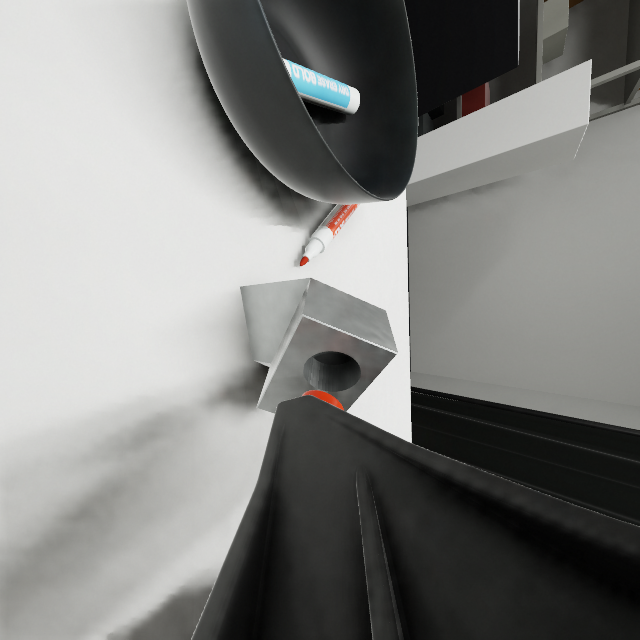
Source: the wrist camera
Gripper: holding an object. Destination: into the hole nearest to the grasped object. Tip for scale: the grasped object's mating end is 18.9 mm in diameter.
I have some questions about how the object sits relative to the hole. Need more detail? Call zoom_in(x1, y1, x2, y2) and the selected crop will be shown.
zoom_in(270, 310, 390, 430)
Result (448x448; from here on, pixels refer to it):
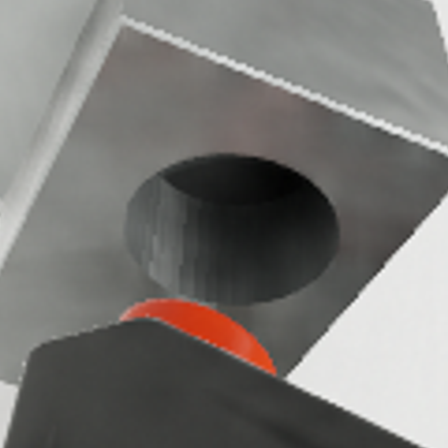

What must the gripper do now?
Swing the object's rear end 17.0 degrees right, pivoting on its leading end. Move the object 0.0028 m right. Then guide it straight in.
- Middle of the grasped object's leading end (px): [196, 358]
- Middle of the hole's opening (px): [230, 234]
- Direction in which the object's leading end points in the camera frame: [0.36, -0.53, 0.77]
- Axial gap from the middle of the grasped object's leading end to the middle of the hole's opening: 0.0178 m
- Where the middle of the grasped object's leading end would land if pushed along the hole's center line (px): [206, 225]
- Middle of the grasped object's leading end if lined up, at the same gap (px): [225, 368]
